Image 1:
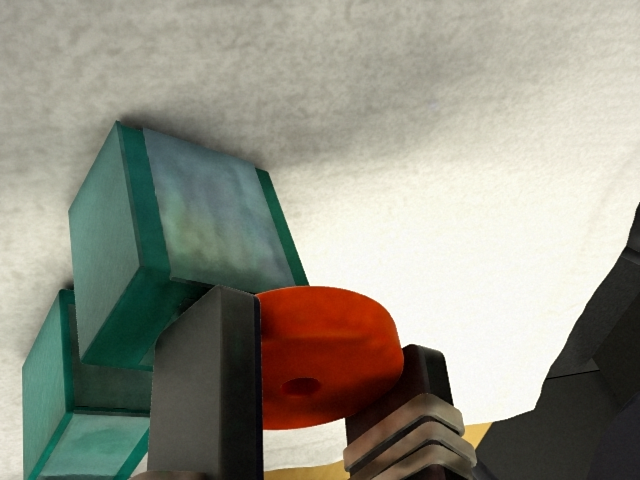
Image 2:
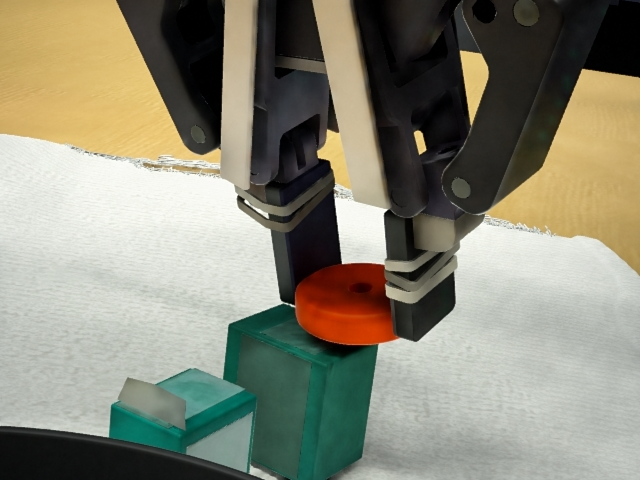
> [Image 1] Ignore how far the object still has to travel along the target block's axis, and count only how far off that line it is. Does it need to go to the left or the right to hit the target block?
left

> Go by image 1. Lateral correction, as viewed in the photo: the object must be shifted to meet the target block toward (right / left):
Left

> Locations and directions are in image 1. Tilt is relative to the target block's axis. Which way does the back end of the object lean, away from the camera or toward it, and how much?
Away from the camera, 4 degrees.

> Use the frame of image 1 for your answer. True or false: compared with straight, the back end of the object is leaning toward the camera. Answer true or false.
false

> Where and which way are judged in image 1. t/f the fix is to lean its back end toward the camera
true

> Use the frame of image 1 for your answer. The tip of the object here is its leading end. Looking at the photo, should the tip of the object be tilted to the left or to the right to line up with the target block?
To the left.

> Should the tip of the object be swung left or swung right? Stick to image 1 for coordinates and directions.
It should be swung left.

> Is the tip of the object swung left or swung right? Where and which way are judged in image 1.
It's swung right.
